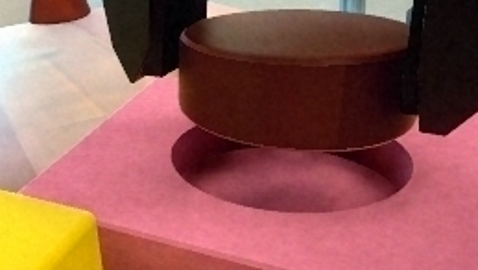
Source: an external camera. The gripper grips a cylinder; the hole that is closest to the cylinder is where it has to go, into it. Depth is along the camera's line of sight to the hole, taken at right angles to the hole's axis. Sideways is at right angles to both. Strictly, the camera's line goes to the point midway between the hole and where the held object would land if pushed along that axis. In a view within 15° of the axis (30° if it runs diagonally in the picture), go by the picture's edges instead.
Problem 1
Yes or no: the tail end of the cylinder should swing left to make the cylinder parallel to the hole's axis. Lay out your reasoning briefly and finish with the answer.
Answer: Bottom at (286, 110)
10 mm back along its center line: (290, 62)
If it were straight, that would be at (287, 62)
The difference has a component of 3.5 px right
At about 5.71 px/mm, that's 3.5 / 5.71 = 0.6 mm
Its tail end leans asin(0.6 / 10) = 3° that way, so its bottom points left
=> Yes
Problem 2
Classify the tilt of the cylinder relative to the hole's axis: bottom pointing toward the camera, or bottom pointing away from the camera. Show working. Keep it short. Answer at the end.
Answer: Bottom at (286, 110)
10 mm back along its center line: (290, 62)
If it were straight, that would be at (287, 62)
The difference has a component of 0.7 px away from the camera
At about 1.65 px/mm, that's 0.7 / 1.65 = 0.4 mm
Its tail end leans asin(0.4 / 10) = 2° that way, so its bottom points toward the camera
=> Toward
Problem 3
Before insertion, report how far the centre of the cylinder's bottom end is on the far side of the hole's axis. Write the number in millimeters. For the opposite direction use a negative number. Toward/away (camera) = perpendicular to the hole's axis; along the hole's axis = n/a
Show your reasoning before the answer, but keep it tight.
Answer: Bottom at (286, 110), hole at (281, 152)
Gap along the axis ≈ 8.8 mm
Pushed straight in, it lands at (286, 149)
Its miss has a component of 3.4 px away from the camera
Scale that way ≈ 2.23 px/mm
Offset = 3.4 / 2.23 = 1.5 mm
=> 1.5
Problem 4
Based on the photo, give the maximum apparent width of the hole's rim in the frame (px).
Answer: 243 px
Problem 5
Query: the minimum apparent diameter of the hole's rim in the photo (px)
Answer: 102 px
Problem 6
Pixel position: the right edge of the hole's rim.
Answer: (411, 158)
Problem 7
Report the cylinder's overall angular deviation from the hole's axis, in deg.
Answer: 4 deg
